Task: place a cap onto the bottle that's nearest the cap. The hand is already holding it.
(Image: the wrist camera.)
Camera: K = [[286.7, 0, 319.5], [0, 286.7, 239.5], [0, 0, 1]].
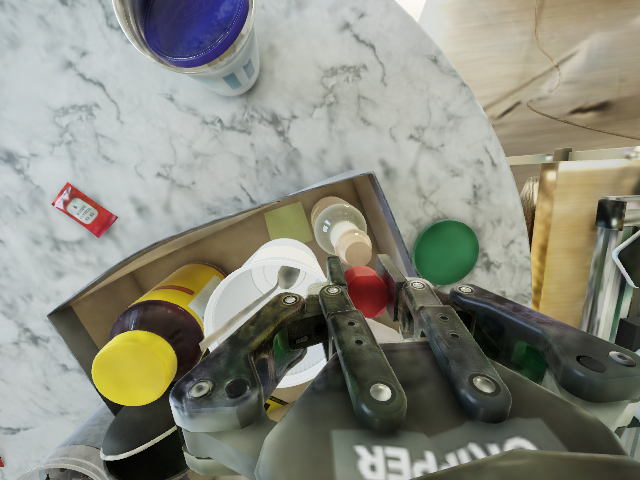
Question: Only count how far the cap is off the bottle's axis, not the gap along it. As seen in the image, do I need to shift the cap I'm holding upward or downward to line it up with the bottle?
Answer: upward
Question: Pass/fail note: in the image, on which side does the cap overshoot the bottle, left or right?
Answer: Left
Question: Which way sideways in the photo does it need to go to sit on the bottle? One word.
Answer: right
